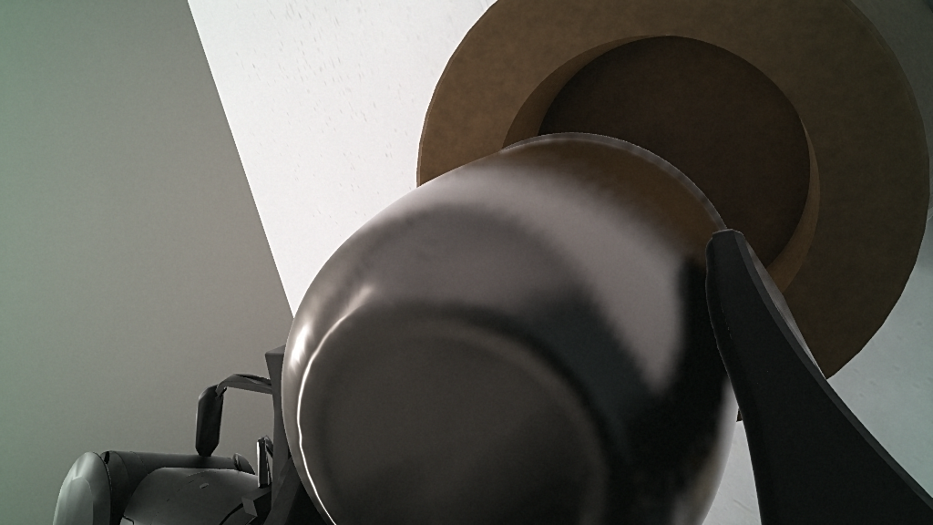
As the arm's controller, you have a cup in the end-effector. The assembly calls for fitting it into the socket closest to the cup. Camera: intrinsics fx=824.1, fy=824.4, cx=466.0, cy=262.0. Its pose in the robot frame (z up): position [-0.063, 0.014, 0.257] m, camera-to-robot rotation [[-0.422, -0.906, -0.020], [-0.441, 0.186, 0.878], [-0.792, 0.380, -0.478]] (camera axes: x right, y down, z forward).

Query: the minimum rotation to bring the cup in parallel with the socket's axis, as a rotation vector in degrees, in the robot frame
[4, 2, 2]

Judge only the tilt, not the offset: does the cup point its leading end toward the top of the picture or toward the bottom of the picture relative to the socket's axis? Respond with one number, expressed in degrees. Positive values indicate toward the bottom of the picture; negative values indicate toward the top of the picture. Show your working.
Leading end at [576, 289]
50 mm back along its center line: [504, 393]
If it were straight, that would be at [516, 373]
The difference has a component of 21.8 px toward the bottom of the picture
At about 5.59 px/mm, that's 21.8 / 5.59 = 3.9 mm
Its back end leans asin(3.9 / 50) = 4° that way, so its leading end points toward the top of the picture
Answer: -4

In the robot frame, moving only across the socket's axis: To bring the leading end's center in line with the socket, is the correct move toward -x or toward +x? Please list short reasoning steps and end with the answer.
Move to the right ≈ 11.5 mm, along [-0.47, -0.68, -0.57]
Move toward the bottom of the picture ≈ -16.6 mm, along [-0.88, 0.41, 0.24]
x: 11.5 × -0.47 + -16.6 × -0.88 = 9.2 mm
Answer: +x

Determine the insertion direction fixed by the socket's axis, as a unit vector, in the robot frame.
[0.07, 0.61, -0.79]

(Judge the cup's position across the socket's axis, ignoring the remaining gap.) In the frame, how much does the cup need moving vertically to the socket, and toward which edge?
16.6 mm, toward the top edge

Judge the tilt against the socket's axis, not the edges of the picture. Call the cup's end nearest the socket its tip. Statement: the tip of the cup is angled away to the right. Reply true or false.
true

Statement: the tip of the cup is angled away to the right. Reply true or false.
true

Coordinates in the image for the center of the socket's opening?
[647, 199]

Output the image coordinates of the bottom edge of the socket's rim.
[638, 348]

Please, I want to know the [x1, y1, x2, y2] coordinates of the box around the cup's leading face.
[431, 131, 743, 431]

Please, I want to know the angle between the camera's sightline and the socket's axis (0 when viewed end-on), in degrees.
12°

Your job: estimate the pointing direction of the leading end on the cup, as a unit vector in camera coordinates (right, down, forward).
[0.36, -0.32, 0.88]

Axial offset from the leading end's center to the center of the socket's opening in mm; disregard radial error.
Can't tell exactly when looking along the axis: roughly 15 to 37 mm. A look from the side would settle it.

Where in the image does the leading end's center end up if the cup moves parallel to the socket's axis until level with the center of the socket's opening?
[596, 263]
